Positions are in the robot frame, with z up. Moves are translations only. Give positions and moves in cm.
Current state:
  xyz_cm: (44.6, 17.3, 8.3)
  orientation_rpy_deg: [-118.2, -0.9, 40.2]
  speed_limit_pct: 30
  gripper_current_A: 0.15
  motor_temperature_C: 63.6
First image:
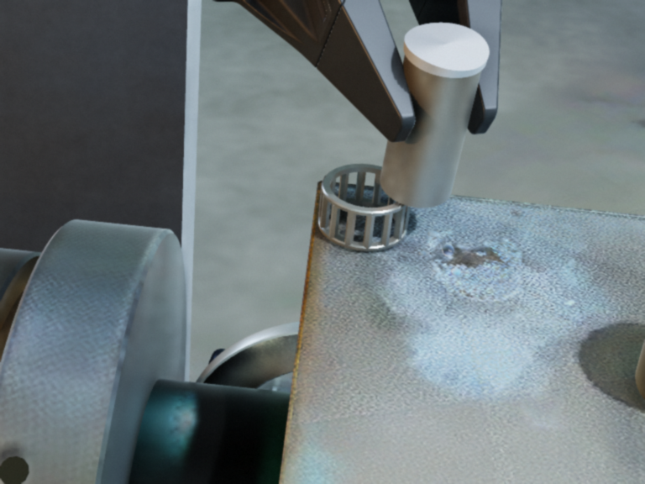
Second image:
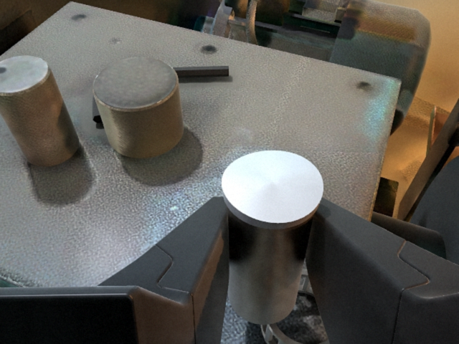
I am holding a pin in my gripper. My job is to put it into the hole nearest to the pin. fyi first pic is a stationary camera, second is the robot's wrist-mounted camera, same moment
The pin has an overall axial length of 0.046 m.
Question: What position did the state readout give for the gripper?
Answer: (44.6, 17.3, 8.3)
